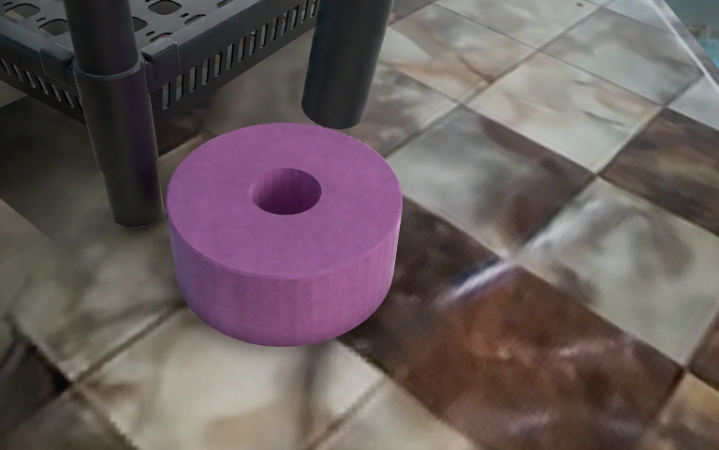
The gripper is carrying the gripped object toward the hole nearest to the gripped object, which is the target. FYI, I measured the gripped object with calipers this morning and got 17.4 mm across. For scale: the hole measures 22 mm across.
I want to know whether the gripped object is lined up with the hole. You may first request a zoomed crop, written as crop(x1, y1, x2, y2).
crop(190, 0, 520, 330)
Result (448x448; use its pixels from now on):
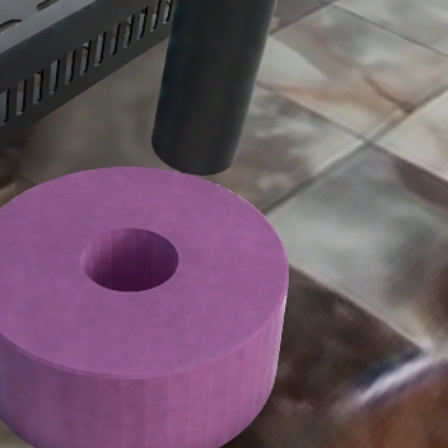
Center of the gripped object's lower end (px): [194, 145]
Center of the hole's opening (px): [130, 259]
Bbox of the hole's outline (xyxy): [81, 228, 178, 292]
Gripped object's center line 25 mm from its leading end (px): [217, 42]
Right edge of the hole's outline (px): [178, 259]
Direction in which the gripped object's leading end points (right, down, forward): [-0.20, 0.65, 0.74]
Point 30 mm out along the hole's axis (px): [128, 149]

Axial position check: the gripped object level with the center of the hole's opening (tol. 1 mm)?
No
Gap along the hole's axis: 33.6 mm
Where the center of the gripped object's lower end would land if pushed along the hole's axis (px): [189, 270]

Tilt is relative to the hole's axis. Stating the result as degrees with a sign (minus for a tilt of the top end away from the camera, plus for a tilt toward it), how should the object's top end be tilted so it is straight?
-6°

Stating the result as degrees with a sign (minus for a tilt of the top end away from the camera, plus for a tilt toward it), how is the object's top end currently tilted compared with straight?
+6°

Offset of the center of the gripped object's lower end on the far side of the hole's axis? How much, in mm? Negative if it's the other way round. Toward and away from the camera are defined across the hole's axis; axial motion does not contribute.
-3.5

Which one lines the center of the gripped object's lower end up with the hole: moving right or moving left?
Left

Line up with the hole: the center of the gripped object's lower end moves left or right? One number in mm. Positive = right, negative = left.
-13.3

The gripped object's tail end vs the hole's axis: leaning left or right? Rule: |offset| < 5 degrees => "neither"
Right

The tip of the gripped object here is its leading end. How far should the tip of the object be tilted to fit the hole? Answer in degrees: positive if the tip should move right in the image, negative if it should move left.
+8°
